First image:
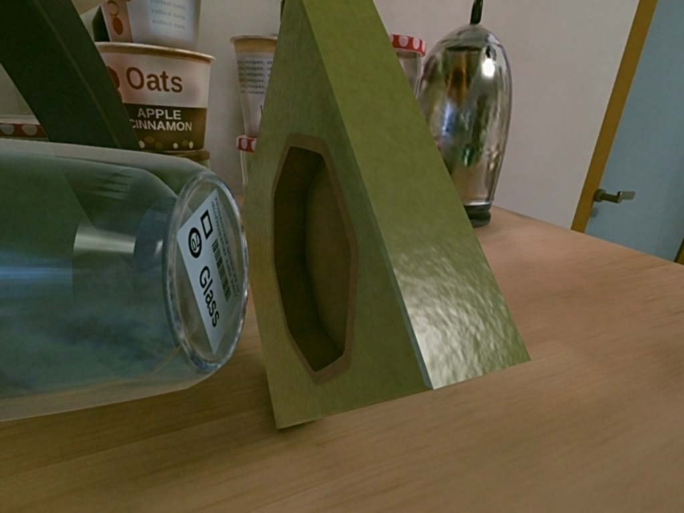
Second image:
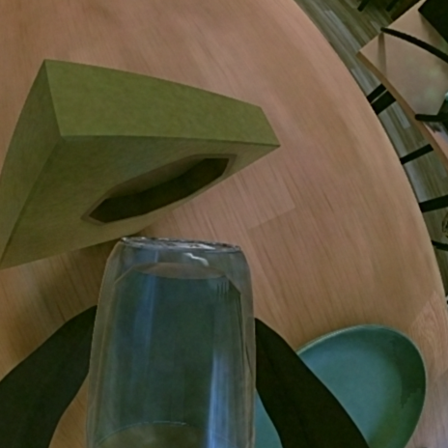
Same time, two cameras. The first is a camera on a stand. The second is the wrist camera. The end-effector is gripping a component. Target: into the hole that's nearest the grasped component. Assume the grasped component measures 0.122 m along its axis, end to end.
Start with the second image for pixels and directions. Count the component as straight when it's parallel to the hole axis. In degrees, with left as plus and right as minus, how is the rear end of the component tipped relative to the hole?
+26°
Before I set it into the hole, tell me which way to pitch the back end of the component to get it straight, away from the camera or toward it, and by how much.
Toward the camera by 7°
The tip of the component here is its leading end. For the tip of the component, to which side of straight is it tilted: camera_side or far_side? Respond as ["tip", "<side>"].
["tip", "camera_side"]
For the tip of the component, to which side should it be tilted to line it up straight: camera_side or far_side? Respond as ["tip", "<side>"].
["tip", "far_side"]
